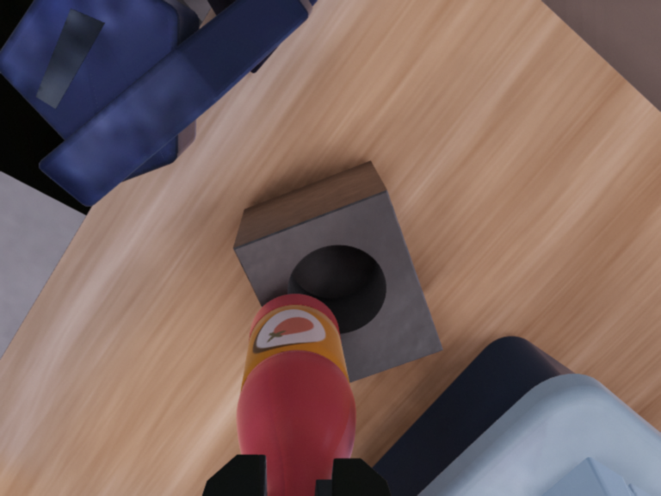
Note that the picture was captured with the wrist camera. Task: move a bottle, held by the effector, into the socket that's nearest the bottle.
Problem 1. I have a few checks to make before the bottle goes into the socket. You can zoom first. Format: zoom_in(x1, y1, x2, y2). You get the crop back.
zoom_in(60, 106, 450, 496)
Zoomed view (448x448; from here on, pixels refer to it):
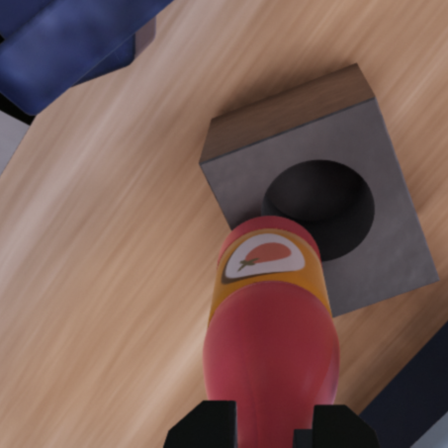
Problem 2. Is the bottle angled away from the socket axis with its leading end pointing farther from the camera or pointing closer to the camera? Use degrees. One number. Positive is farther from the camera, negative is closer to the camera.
+7
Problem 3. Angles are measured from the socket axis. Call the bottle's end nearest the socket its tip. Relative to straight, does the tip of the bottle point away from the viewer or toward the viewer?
away
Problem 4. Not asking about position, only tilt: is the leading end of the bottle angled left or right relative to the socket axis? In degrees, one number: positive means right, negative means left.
-1
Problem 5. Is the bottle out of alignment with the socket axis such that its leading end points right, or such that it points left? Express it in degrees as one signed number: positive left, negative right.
+1
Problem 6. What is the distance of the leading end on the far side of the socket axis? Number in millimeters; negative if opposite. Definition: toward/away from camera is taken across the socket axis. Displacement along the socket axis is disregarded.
+14.5
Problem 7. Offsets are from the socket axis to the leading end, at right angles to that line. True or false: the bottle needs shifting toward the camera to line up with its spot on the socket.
True
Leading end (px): [269, 261]
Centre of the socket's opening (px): [318, 212]
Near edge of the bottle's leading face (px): [265, 214]
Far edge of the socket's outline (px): [320, 261]
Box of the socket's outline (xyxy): [261, 160, 374, 261]
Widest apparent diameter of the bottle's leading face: 101 px
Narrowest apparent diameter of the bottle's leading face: 93 px
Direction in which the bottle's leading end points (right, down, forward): [-0.07, -0.26, 0.96]
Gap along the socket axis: 4.0 mm
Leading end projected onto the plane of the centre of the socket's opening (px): [269, 255]
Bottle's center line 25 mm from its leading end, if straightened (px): [269, 307]
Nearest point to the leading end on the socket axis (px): [319, 218]
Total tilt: 7°
